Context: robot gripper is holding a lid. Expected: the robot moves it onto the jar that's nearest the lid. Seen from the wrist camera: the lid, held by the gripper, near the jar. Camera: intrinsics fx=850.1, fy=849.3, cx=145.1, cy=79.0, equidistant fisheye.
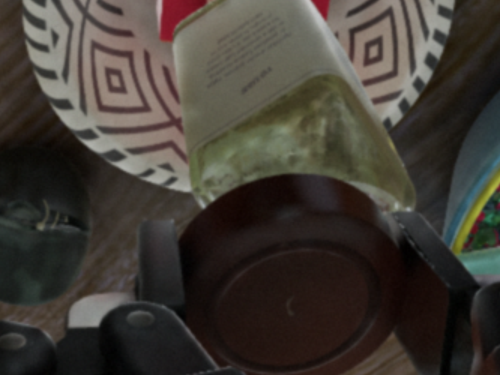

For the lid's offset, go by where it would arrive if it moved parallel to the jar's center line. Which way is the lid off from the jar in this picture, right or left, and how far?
Left, 9 mm
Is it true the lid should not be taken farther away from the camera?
No
